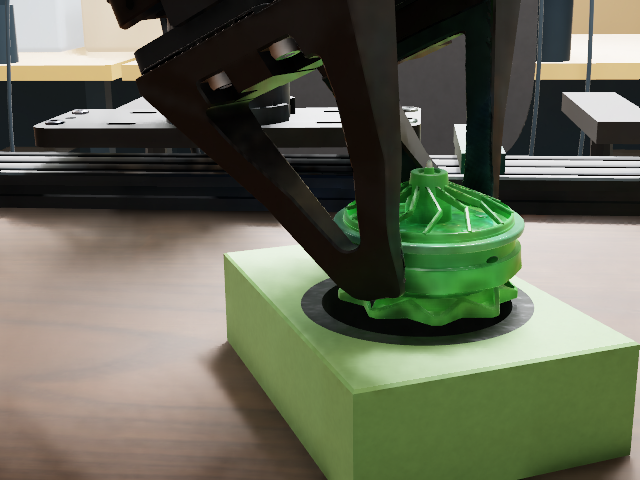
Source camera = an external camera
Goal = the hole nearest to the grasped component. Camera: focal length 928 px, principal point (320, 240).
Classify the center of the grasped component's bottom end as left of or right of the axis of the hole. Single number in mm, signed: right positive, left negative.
+2.7

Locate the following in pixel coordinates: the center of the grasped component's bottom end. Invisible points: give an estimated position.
(426, 292)

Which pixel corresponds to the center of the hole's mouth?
(416, 301)

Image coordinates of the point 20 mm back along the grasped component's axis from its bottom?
(427, 223)

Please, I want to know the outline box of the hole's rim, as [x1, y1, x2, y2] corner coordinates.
[322, 271, 512, 336]

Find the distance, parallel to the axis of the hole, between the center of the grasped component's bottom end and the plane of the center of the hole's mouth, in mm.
2.1 mm

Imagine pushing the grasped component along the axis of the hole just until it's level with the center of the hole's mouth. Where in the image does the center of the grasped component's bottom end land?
(426, 299)

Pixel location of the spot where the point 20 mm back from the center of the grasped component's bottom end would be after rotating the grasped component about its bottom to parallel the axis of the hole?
(427, 222)

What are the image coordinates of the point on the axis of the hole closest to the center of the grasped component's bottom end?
(416, 293)
